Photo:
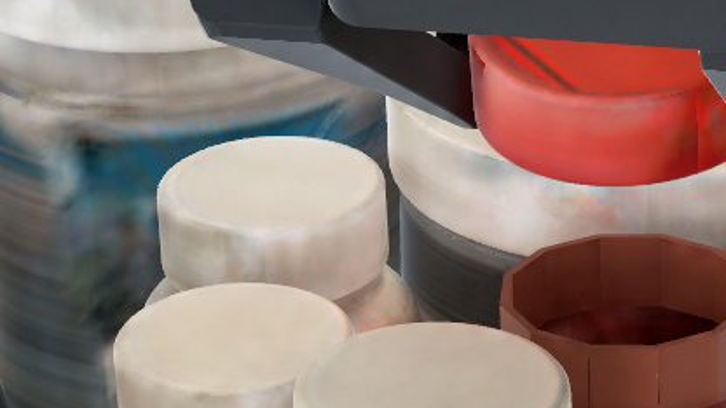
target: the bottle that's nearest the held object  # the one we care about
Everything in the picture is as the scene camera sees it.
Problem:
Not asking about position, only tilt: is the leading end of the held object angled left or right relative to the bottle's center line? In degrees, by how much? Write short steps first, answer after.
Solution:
Leading end at (625, 107)
10 mm back along its center line: (621, 53)
If it were straight, that would be at (623, 49)
The difference has a component of 2.0 px left
At about 6.53 px/mm, that's 2.0 / 6.53 = 0.3 mm
Its top leans asin(0.3 / 10) = 2° that way, so its leading end points right
=> 2° right
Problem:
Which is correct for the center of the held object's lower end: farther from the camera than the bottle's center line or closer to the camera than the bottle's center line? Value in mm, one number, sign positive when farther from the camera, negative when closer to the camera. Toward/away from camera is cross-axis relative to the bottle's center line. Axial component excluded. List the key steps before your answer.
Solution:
Leading end at (625, 107), bottle at (627, 289)
Gap along the axis ≈ 32.2 mm
Pushed straight on, it lands at (628, 291)
Its miss has a component of 1.7 px closer to the camera
Scale that way ≈ 2.87 px/mm
Offset = 1.7 / 2.87 = 0.6 mm
=> -0.6
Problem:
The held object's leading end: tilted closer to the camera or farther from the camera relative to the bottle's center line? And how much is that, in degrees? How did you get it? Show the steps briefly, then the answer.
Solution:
If it were straight, the held object would be seen about 66° from end-on
It's seen about 58° from end-on
Its top leans 66 - 58 = 8° closer to the camera, so its leading end points farther from the camera
=> 8° farther
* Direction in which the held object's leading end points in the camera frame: [0.12, 0.84, 0.54]
